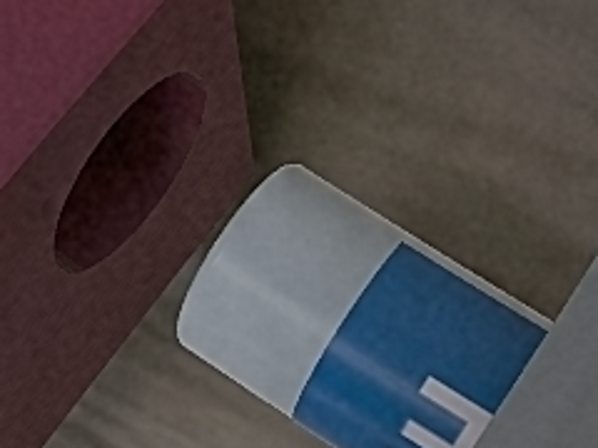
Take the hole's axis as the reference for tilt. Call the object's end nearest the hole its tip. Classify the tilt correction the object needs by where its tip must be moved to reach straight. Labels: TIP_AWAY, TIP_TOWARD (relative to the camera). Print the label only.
TIP_AWAY

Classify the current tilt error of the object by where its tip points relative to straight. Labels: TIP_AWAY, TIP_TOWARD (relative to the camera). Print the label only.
TIP_TOWARD

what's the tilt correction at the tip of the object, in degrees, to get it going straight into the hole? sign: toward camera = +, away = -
-2°

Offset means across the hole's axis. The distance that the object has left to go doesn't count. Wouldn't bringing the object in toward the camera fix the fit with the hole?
Yes

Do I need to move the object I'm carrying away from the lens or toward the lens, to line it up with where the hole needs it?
I need to move it toward the lens.

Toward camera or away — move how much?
2 mm toward the camera.
